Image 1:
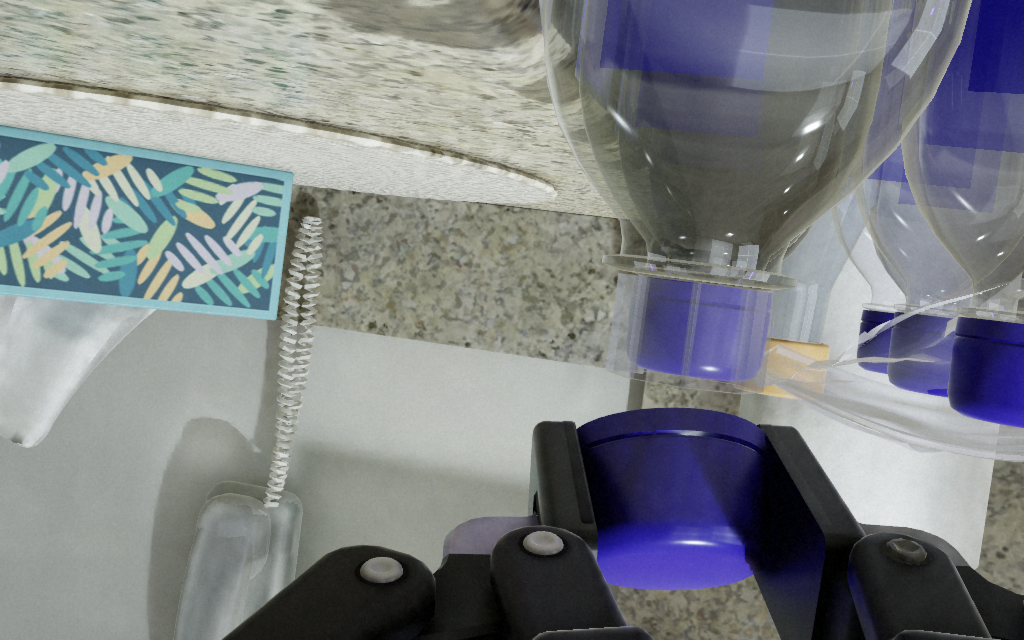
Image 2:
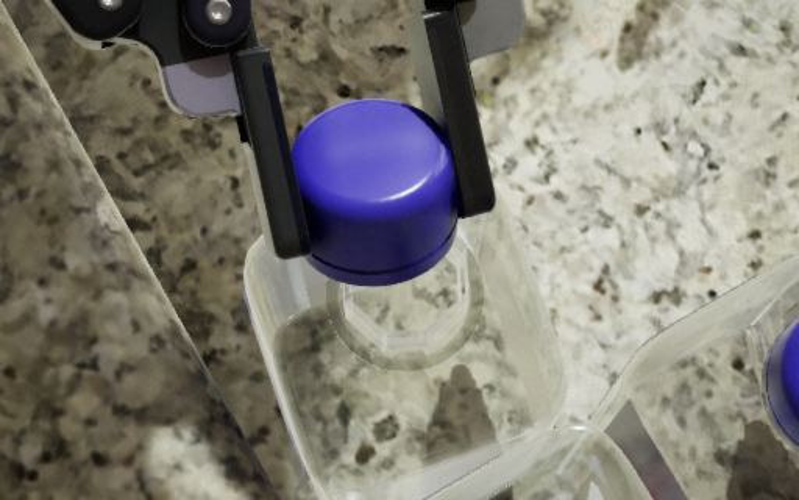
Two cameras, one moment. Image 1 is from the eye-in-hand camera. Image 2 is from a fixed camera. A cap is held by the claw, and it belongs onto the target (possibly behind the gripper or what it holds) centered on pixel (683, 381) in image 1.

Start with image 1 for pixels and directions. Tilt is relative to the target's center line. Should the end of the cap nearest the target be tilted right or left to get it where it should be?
right

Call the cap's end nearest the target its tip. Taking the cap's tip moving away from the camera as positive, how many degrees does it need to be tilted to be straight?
-28°

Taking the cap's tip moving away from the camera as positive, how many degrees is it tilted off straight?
28°

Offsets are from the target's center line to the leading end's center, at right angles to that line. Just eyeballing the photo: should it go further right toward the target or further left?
It should go further right.

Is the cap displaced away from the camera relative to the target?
No
